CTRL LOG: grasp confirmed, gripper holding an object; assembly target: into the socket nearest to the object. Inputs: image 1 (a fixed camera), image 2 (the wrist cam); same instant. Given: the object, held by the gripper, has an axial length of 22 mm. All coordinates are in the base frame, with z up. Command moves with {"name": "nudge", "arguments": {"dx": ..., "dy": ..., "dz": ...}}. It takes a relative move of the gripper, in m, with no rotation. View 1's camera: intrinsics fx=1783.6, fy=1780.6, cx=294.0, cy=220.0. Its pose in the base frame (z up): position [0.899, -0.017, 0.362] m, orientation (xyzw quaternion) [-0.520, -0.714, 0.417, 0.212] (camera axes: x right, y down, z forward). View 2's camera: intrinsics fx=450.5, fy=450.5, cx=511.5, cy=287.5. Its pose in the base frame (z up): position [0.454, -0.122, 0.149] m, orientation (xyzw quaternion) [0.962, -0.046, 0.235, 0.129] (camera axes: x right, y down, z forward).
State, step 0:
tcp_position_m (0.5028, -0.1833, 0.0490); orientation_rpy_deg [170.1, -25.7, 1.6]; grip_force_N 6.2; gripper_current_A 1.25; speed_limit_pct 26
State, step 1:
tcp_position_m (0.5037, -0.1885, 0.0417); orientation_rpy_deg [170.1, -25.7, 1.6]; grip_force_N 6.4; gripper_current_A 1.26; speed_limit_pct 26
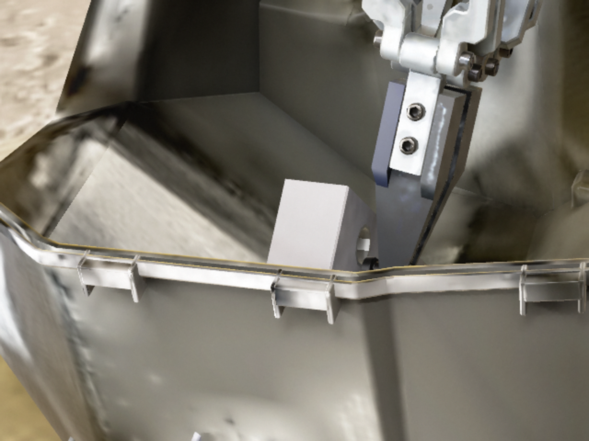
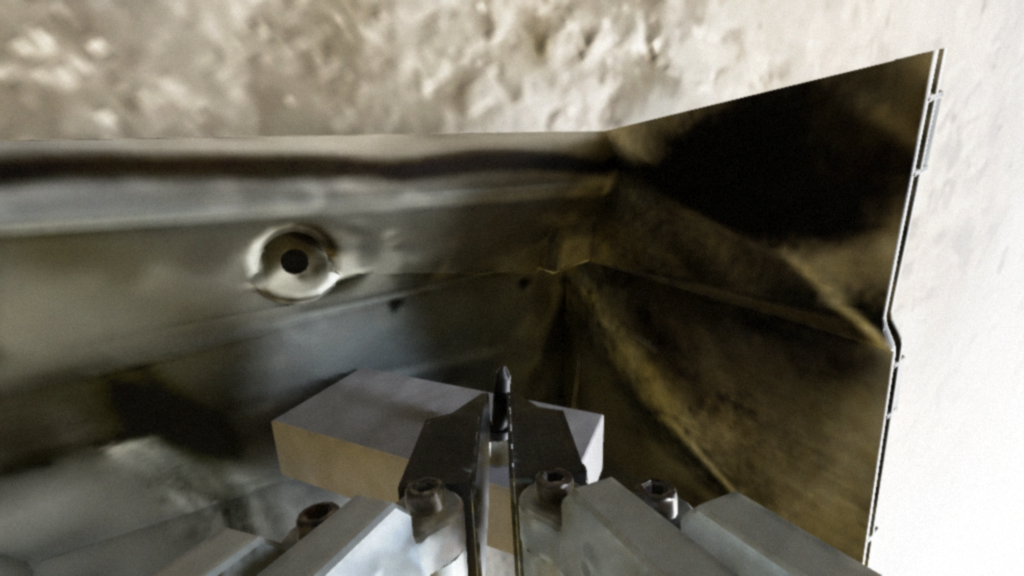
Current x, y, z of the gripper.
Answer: (0.5037, -0.1885, 0.0417)
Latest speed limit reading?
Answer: 26%
